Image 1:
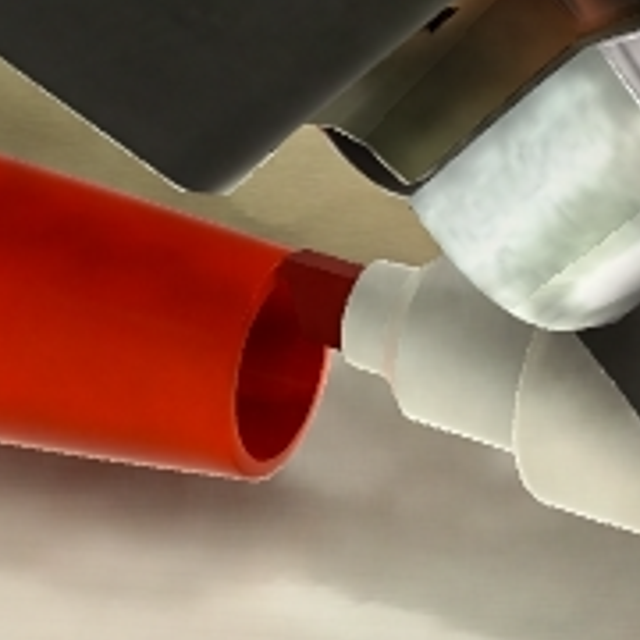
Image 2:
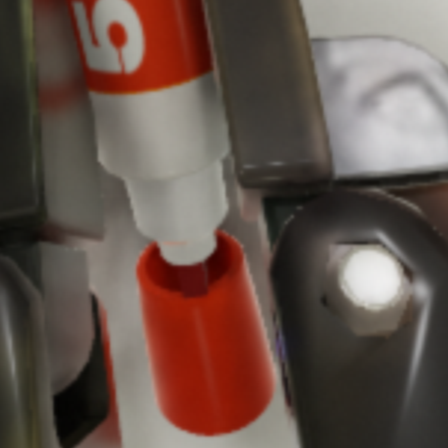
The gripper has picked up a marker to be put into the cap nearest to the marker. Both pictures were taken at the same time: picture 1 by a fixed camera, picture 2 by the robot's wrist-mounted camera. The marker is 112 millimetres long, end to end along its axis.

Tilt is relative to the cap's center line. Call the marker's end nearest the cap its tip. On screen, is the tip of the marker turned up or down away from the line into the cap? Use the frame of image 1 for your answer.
up
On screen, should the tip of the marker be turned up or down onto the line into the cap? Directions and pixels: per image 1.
down
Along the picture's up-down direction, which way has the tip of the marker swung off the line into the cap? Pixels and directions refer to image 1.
Upward
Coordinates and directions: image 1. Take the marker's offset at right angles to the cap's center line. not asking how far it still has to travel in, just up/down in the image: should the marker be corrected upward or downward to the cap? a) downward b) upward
a
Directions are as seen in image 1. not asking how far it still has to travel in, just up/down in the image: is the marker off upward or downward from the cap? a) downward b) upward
b
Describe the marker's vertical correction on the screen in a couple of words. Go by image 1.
Move it down
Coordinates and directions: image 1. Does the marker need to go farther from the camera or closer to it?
Farther from the camera, by 2.7 mm.
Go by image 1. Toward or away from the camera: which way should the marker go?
Away from the camera
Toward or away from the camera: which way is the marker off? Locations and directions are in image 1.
Toward the camera
